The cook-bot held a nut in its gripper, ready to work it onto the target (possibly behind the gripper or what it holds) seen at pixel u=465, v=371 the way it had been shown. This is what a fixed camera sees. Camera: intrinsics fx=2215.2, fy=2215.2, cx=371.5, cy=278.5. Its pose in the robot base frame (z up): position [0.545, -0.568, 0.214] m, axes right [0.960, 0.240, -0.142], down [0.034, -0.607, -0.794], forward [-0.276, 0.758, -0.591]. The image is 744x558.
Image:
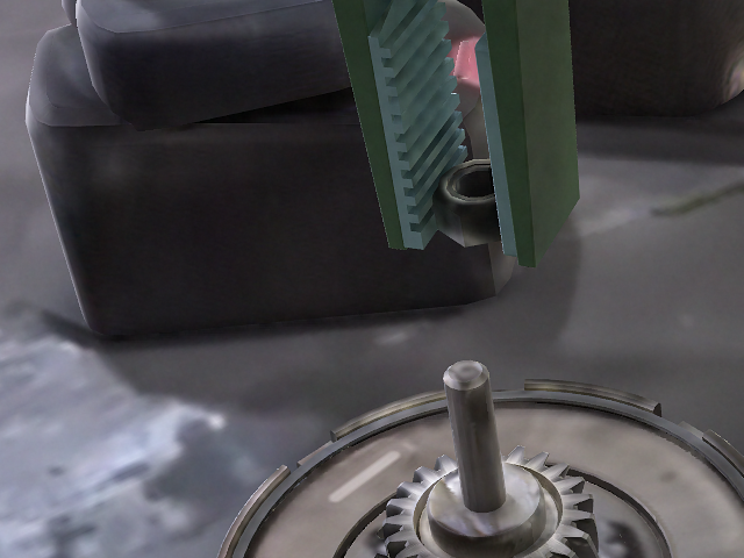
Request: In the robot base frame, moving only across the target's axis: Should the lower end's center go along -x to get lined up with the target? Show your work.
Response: Move right ≈ -8.0 mm, along [0.96, 0.29, 0.00]
Move to the far side ≈ -3.5 mm, along [-0.29, 0.96, 0.00]
x: -8.0 × 0.96 + -3.5 × -0.29 = -6.7 mm
Answer: yes
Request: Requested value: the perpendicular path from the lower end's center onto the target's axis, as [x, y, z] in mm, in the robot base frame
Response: [-6.6, -5.6, 0.0]
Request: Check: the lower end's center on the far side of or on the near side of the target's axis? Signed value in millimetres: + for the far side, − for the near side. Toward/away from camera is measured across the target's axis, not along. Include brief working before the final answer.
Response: Lower end at (484, 218), target at (465, 371)
Gap along the axis ≈ 33.9 mm
Pushed straight on, it lands at (503, 354)
Its miss has a component of 10.9 px to the far side
Scale that way ≈ 3.14 px/mm
Offset = 10.9 / 3.14 = 3.5 mm
Answer: 3.5
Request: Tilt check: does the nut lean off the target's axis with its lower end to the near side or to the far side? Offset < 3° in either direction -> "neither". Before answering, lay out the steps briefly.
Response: Lower end at (484, 218)
10 mm back along its center line: (477, 174)
If it were straight, that would be at (478, 175)
The difference has a component of 0.4 px to the far side
At about 2.96 px/mm, that's 0.4 / 2.96 = 0.1 mm
Its back end leans asin(0.1 / 10) = 1° that way, so its lower end points to the near side
Answer: neither
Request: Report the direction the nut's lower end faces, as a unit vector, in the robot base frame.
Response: [0.02, -0.01, -1.00]
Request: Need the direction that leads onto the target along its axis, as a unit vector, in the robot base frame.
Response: [0.00, 0.00, -1.00]
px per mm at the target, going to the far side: 3.2
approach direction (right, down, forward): [0.14, 0.79, 0.59]
